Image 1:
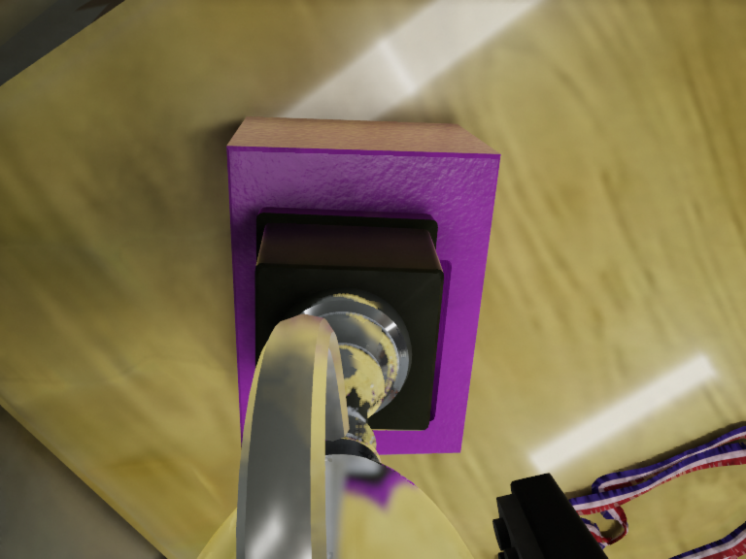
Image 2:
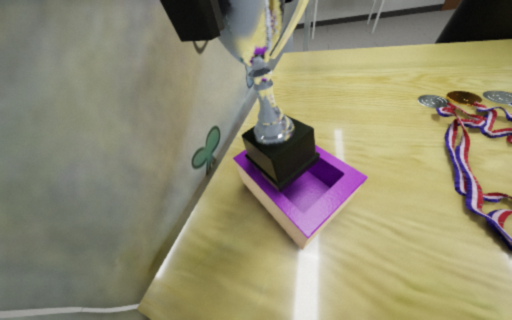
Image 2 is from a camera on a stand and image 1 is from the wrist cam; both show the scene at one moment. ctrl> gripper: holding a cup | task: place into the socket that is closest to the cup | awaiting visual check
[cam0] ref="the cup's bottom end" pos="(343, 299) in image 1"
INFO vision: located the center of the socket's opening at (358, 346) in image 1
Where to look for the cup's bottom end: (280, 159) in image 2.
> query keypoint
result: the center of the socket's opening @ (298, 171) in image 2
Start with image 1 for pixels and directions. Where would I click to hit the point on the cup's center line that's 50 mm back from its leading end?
(349, 385)
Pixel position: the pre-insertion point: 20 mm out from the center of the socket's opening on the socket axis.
(363, 382)
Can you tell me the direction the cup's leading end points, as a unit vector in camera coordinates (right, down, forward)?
[-0.07, -0.31, 0.95]
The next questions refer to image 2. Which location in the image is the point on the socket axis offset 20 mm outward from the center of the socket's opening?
(300, 158)
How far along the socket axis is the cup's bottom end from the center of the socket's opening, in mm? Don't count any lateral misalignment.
5 mm
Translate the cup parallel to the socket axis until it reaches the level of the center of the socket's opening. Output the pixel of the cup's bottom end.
(280, 163)
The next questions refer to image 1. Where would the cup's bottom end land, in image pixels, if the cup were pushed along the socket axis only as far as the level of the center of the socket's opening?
(342, 291)
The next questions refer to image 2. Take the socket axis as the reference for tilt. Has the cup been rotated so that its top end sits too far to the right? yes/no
no
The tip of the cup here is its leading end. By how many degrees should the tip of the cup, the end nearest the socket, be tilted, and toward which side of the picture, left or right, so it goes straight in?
5° to the left
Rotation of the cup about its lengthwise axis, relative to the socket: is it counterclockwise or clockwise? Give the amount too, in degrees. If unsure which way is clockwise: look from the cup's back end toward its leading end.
clockwise, 1°
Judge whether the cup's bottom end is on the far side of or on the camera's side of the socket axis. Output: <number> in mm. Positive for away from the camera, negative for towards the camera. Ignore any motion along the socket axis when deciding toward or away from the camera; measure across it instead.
9
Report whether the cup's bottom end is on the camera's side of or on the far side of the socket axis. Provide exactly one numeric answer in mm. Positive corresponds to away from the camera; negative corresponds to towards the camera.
9
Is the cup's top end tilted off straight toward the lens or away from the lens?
Away from the lens, 2 degrees.
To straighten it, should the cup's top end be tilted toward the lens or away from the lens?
Toward the lens, 2 degrees.
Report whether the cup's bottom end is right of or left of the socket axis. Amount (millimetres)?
left, 17 mm
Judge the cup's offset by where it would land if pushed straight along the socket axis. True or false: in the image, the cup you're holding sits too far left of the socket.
True
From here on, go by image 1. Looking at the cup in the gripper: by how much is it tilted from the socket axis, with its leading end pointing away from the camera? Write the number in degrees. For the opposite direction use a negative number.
5
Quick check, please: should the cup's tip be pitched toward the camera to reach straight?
Yes
